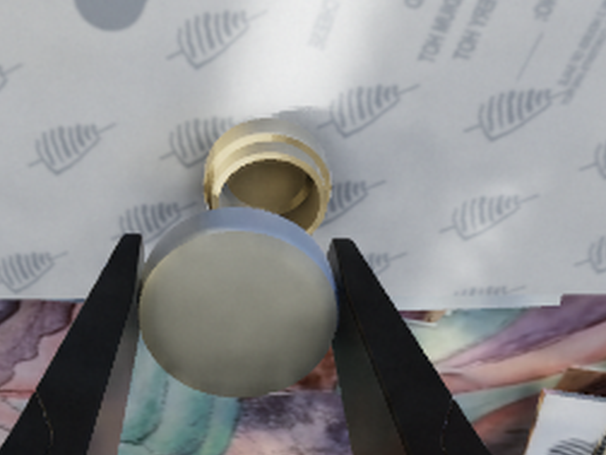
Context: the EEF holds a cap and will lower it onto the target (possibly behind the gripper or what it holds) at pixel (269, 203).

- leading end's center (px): (236, 291)
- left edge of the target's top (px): (211, 206)
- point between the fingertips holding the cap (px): (228, 247)
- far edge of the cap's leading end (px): (242, 369)
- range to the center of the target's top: 16.7 cm
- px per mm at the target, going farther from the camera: 2.9
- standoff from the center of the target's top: 48 mm
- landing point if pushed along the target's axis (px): (235, 170)
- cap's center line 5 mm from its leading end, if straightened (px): (236, 309)
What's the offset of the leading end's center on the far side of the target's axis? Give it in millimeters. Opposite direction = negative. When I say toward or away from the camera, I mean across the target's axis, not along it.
-12
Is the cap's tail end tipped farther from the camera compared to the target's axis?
no
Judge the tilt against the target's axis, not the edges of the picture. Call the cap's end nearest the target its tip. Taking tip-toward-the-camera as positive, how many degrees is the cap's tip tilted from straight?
-5 degrees
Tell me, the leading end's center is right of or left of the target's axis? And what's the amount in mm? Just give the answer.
left, 9 mm
